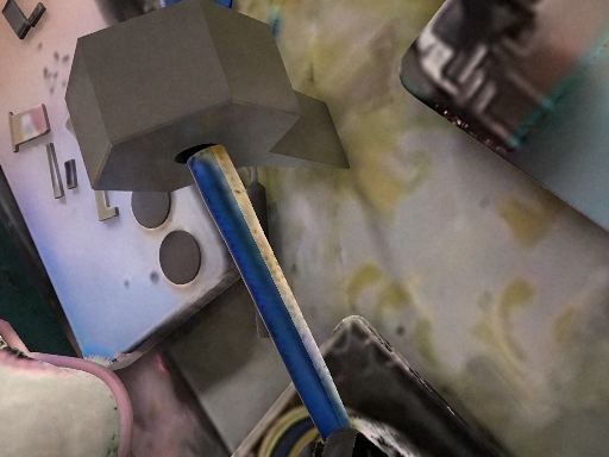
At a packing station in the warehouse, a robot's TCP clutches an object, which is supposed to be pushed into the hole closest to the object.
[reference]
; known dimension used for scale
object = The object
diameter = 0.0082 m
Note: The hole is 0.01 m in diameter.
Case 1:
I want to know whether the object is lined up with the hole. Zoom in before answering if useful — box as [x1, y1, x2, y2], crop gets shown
[110, 90, 340, 320]
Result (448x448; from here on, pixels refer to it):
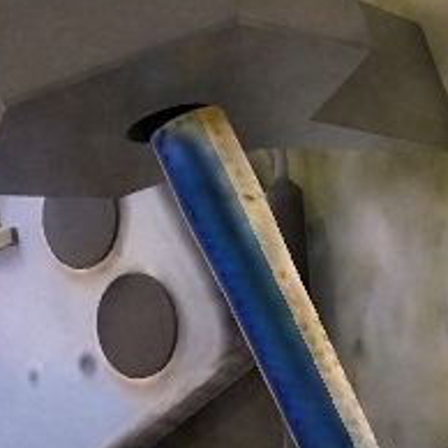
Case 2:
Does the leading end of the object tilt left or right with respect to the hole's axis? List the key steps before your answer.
Leading end at x=186, y=124
30 mm back along its center line: x=311, y=390
If it were straight, that would be at x=277, y=402
The difference has a component of 35.7 px right
At about 10.09 px/mm, that's 35.7 / 10.09 = 3.5 mm
Its tail end leans asin(3.5 / 30) = 7° that way, so its leading end points left
Answer: left
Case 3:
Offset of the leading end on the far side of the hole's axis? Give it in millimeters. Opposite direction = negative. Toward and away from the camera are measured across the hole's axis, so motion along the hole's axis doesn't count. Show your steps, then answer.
Leading end at x=186, y=124, hole at x=170, y=123
Gap along the axis ≈ 3.1 mm
Pushed straight in, it lands at x=177, y=97
Its miss has a component of 22.7 px closer to the camera
Scale that way ≈ 3.17 px/mm
Offset = 22.7 / 3.17 = 7.2 mm
Answer: -7.2
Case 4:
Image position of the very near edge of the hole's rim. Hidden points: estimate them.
x=165, y=108
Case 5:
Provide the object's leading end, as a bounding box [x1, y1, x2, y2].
[150, 106, 221, 143]
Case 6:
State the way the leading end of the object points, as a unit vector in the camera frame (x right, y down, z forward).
[-0.43, -0.89, 0.10]
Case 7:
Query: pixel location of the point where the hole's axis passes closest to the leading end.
x=179, y=149
